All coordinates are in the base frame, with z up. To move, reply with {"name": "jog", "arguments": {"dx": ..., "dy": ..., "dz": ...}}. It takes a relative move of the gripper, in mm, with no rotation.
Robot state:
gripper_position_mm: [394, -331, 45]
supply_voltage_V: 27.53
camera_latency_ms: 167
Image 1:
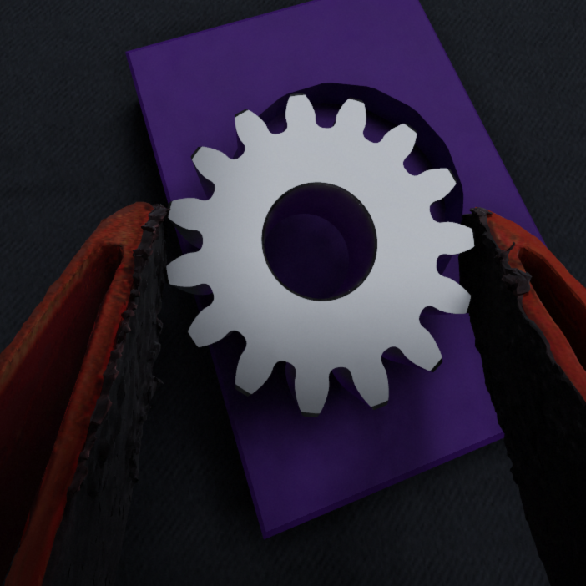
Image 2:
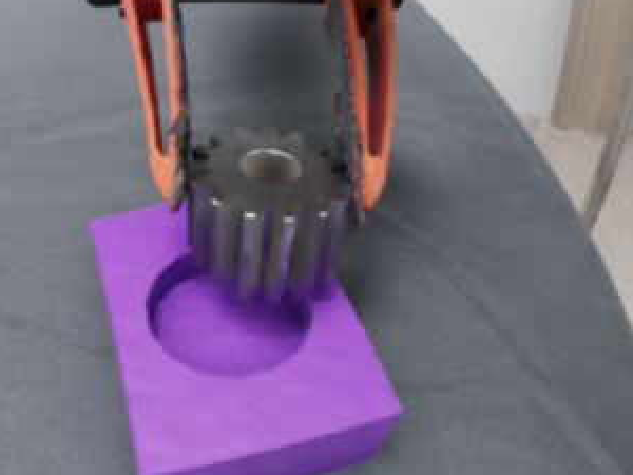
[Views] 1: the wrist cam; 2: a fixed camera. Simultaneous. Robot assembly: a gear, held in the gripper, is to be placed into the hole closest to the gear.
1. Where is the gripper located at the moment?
[394, -331, 45]
